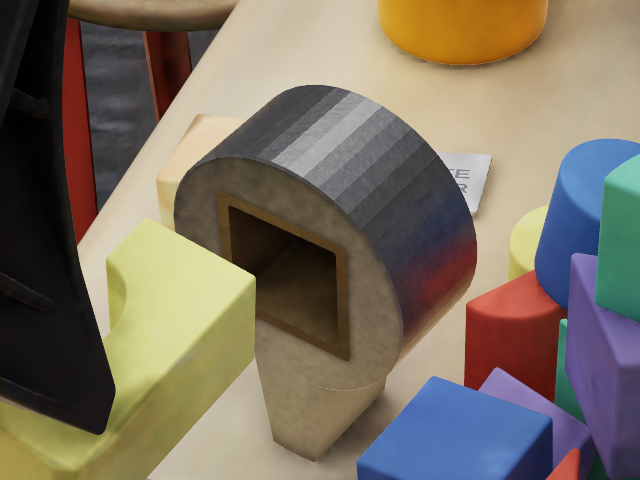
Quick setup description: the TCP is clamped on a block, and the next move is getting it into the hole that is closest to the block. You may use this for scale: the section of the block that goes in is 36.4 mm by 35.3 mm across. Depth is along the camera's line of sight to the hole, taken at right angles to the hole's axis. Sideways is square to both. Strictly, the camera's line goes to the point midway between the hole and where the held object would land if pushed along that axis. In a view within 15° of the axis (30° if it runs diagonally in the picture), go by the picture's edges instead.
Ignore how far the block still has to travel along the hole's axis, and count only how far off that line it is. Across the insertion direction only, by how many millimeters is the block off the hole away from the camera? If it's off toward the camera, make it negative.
-8.3 mm
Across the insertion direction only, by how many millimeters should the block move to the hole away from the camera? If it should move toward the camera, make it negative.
+8.3 mm
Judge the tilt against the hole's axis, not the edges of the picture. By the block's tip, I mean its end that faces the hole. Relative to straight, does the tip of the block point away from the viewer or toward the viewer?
toward
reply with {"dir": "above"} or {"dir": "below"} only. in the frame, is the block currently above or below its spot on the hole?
{"dir": "above"}
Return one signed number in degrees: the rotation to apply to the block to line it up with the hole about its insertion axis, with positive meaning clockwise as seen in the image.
-7
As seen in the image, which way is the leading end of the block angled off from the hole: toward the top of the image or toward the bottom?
top
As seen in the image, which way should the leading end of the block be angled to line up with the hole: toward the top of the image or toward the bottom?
bottom
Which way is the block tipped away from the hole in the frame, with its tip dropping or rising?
rising
